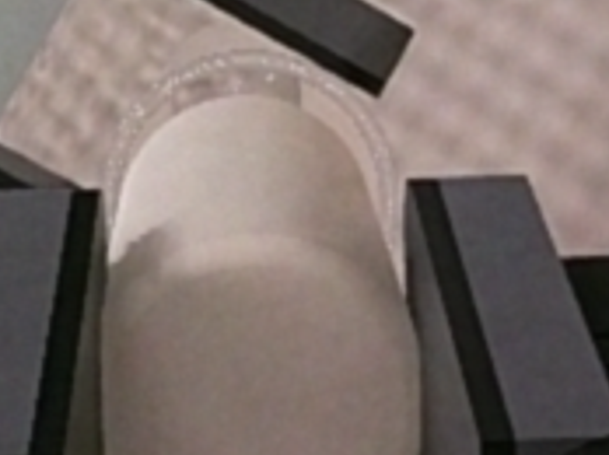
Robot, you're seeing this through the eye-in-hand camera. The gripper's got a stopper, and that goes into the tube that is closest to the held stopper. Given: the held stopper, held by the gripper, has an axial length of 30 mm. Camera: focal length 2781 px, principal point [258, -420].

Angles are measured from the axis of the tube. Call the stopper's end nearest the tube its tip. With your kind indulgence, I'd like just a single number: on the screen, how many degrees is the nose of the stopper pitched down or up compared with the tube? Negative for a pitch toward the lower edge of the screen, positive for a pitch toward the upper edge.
+17°
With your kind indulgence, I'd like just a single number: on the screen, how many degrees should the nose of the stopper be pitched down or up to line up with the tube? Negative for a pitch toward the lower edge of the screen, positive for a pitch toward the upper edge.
-17°
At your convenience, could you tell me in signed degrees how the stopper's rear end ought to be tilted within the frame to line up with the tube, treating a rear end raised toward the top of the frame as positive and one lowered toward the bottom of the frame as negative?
+17°
